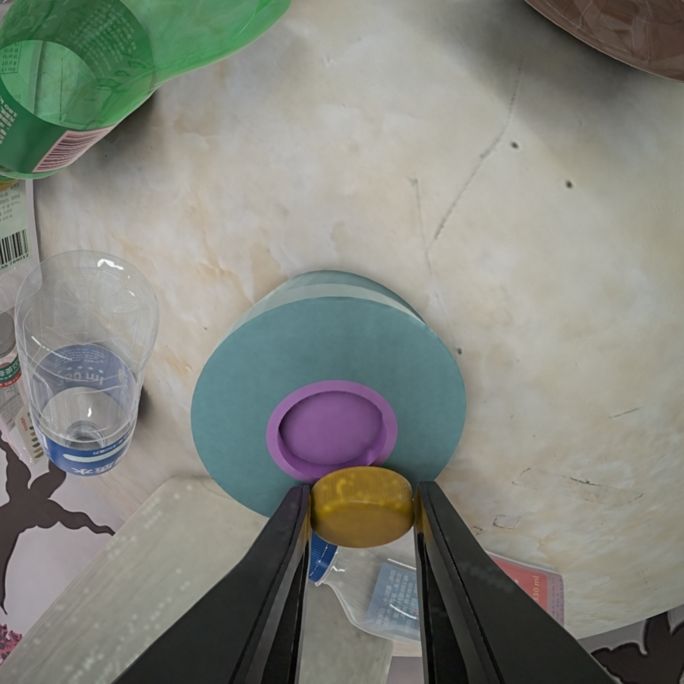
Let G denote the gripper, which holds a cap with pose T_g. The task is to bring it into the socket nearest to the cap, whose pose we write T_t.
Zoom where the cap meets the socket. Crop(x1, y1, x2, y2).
crop(180, 300, 470, 590)
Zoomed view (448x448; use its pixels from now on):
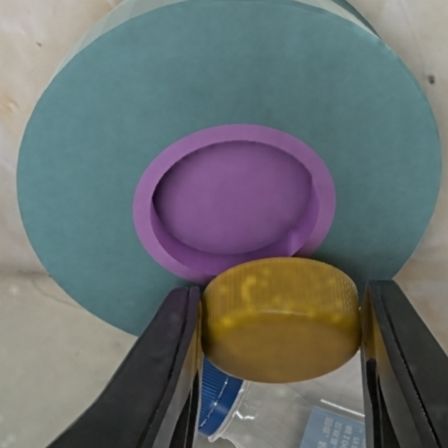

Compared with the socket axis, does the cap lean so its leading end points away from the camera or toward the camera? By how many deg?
9° toward

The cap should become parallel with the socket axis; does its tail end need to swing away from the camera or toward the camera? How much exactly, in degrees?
9° toward

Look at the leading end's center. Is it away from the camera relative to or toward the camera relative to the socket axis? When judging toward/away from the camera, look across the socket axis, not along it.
away

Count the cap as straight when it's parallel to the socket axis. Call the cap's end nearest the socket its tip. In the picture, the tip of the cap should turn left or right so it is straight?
left

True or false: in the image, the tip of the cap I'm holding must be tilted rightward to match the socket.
False

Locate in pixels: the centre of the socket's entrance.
(235, 214)

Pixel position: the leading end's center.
(280, 303)

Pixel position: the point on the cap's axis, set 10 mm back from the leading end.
(281, 348)

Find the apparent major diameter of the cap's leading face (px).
155

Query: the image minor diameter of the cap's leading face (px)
84

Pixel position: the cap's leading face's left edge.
(203, 308)

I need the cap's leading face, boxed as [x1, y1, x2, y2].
[202, 256, 357, 341]

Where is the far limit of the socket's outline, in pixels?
(248, 274)

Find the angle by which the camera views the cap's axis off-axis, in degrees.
56

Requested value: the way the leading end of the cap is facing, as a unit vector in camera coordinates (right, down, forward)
[0.00, -0.51, 0.86]

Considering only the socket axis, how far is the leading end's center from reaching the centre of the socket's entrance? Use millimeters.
6 mm

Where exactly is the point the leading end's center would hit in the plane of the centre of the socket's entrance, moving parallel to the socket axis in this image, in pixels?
(275, 281)

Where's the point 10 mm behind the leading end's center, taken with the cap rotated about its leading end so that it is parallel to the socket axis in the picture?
(288, 342)
